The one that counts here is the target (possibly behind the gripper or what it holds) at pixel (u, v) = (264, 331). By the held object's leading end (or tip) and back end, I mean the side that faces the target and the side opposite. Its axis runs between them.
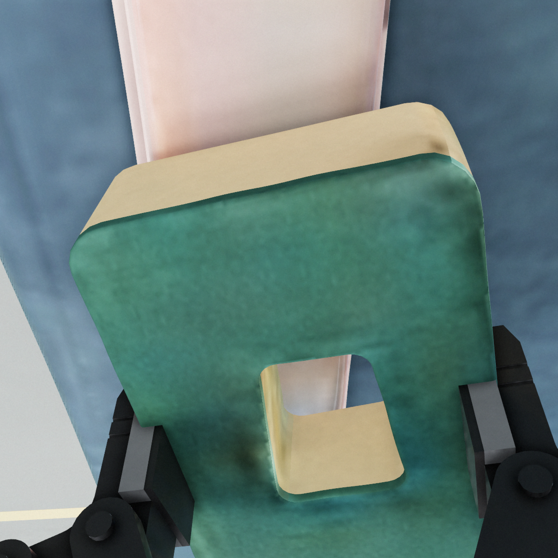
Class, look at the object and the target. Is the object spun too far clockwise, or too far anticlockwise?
anticlockwise
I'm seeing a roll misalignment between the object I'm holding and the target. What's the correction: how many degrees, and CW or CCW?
14° CW
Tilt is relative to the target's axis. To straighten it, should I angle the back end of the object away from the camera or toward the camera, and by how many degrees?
Away from the camera, 10 degrees
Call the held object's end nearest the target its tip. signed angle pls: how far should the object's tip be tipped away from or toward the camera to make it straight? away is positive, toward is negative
-10°
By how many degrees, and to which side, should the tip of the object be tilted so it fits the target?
6° to the left
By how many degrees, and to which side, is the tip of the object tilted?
6° to the right
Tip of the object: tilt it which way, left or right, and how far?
6° to the left
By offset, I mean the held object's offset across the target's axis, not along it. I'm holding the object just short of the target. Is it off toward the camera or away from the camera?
It's off toward the camera.
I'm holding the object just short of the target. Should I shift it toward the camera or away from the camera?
I should shift it away from the camera.
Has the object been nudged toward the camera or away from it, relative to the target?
Toward it
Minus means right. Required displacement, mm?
12 mm
